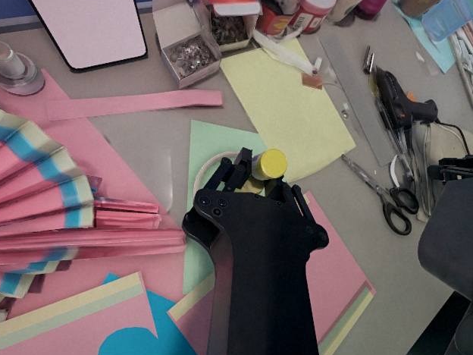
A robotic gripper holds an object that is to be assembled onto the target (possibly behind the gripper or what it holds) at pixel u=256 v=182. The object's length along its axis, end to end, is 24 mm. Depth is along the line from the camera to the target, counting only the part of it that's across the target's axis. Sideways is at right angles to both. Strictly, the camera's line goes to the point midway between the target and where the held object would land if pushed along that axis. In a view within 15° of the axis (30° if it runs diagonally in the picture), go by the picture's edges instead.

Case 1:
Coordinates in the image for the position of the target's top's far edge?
[264, 178]

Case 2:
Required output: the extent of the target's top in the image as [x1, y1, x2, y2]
[246, 173, 265, 192]

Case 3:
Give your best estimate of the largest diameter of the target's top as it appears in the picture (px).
20 px

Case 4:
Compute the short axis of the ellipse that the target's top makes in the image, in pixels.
18 px

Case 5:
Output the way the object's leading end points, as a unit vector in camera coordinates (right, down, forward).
[-0.42, 0.11, 0.90]

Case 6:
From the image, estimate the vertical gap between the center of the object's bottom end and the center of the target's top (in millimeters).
14.2 mm

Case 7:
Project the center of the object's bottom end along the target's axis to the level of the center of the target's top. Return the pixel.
[255, 170]

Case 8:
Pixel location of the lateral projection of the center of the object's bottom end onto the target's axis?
[262, 179]

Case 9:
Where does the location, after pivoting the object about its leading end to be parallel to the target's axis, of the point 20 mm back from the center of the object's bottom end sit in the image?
[271, 160]

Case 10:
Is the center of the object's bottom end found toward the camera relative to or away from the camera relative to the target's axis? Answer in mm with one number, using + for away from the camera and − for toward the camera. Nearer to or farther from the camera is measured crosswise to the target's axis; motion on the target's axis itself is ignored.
4.8

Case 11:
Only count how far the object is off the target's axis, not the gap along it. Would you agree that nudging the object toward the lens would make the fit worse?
No
